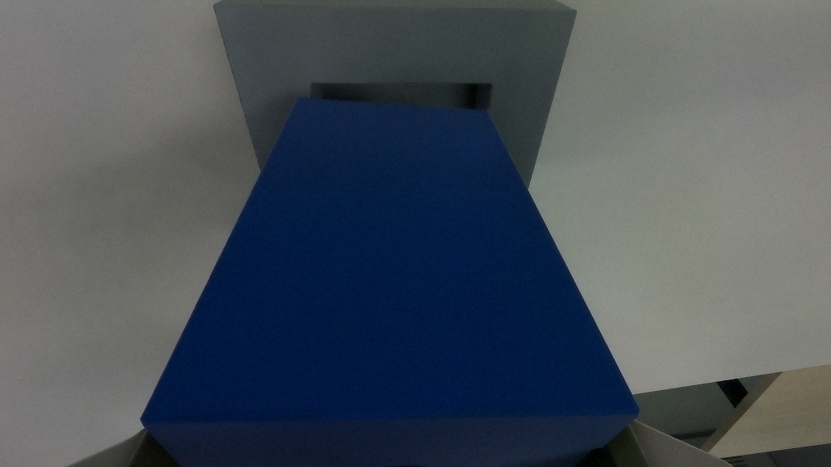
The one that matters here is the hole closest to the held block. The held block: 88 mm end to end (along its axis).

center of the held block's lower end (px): (390, 184)
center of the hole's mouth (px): (402, 163)
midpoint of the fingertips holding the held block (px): (392, 308)
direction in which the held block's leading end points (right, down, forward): [-0.05, -0.65, 0.75]
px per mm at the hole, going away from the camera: 2.7
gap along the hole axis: 21 mm
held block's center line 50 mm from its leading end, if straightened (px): (394, 350)

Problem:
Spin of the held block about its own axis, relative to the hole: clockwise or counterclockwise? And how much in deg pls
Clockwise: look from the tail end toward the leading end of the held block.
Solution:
clockwise, 3.9°

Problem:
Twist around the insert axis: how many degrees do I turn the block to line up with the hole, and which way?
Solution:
3.9°, counterclockwise

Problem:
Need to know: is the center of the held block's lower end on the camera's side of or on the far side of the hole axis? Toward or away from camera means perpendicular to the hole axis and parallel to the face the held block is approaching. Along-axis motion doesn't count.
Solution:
camera's side

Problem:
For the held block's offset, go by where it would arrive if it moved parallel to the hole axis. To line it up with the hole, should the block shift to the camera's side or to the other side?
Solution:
the other side

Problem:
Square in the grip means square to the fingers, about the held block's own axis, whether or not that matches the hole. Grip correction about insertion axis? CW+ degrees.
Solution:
-1.7°

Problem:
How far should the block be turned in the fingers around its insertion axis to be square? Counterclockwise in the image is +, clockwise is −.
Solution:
1.7°

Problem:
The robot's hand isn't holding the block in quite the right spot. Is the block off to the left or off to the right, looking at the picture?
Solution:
It's off to the left.

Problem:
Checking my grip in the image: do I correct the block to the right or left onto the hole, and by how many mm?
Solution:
Right, 4 mm

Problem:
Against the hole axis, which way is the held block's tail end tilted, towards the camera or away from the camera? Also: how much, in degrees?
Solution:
0.0°

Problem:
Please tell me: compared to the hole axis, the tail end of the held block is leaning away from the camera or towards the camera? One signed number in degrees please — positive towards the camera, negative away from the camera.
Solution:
0.0

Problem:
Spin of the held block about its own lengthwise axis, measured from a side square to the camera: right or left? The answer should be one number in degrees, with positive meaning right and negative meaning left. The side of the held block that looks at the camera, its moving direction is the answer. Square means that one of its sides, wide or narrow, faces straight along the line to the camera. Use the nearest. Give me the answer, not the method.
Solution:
3.4
